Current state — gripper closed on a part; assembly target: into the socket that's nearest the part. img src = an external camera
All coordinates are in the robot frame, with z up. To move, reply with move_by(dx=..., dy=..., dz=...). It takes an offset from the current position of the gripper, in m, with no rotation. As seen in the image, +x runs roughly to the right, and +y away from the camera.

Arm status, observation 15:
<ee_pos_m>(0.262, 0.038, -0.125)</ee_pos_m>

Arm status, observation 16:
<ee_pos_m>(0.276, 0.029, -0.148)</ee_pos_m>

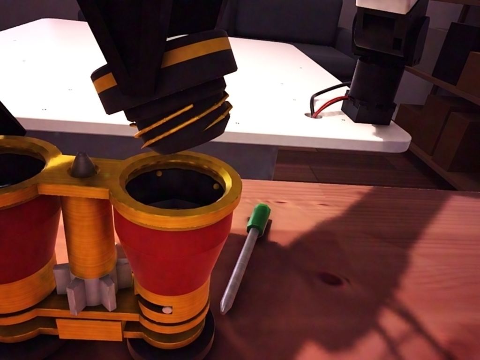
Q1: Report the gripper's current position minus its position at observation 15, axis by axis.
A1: (0.014, -0.009, -0.023)
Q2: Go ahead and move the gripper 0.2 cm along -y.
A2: move_by(dx=0.000, dy=-0.002, dz=0.000)
